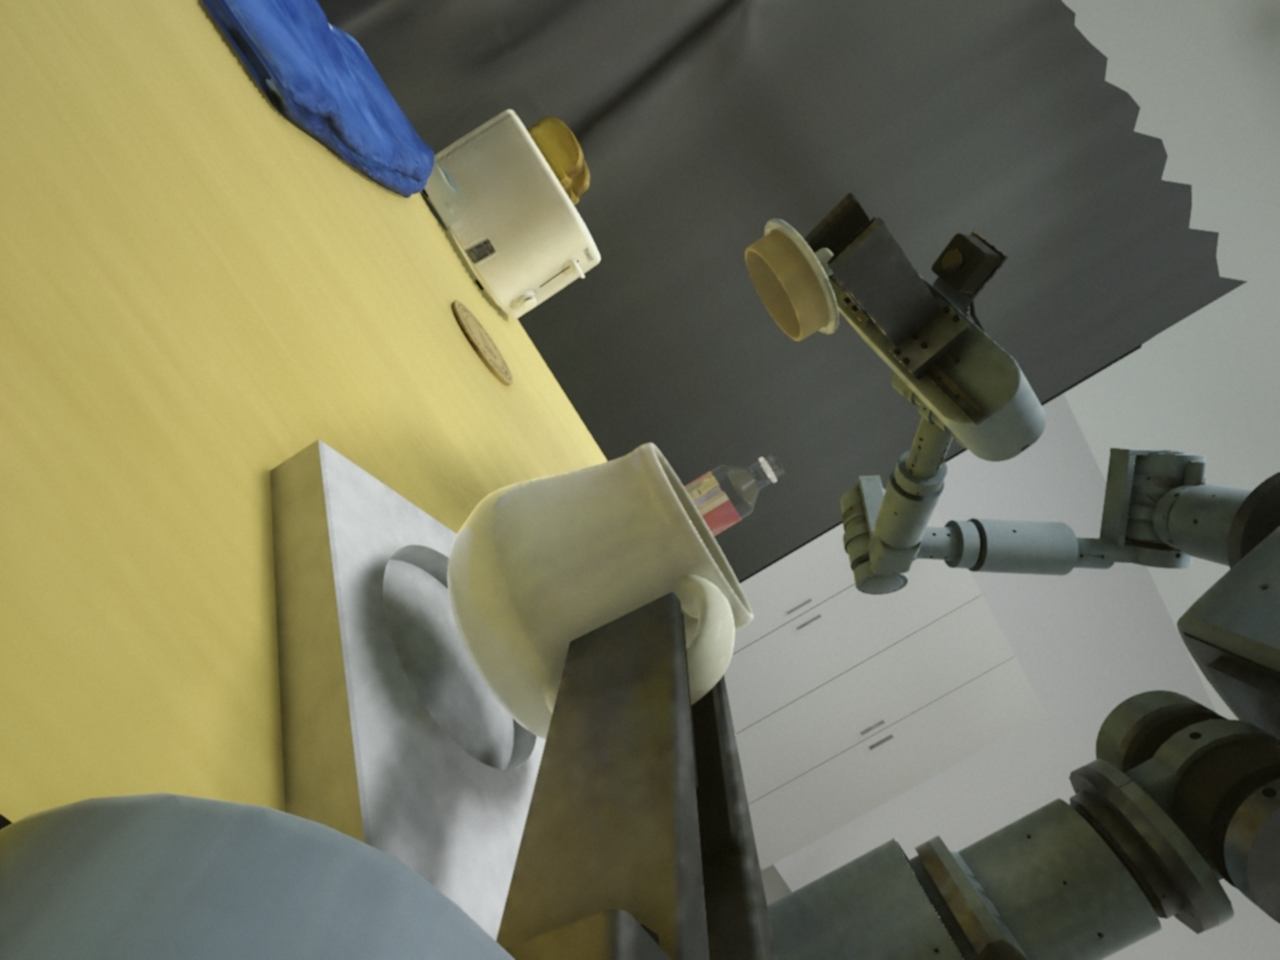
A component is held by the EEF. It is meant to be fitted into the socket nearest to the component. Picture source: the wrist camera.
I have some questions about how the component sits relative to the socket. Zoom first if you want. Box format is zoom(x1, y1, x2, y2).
zoom(160, 340, 780, 960)
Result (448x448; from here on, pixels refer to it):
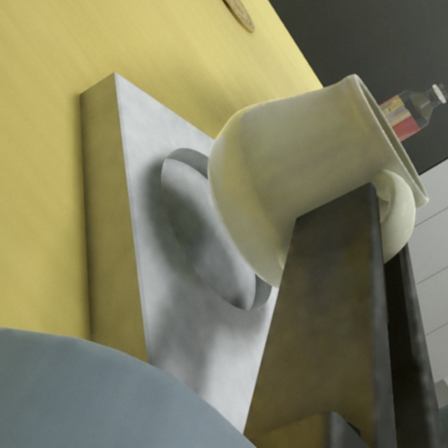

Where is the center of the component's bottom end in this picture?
(253, 215)

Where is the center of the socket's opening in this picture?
(222, 223)

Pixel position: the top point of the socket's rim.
(180, 147)

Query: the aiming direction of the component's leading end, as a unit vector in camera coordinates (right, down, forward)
[-0.86, 0.51, 0.11]

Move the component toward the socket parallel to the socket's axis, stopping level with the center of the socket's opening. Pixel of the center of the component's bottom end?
(216, 237)

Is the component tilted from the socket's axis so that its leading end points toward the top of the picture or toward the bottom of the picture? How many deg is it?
1° up

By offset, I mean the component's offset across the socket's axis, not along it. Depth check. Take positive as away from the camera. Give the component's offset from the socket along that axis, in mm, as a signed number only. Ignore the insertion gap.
-12

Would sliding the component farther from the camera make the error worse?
No

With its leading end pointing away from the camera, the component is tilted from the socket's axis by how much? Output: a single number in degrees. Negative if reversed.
2

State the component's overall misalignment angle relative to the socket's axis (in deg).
2
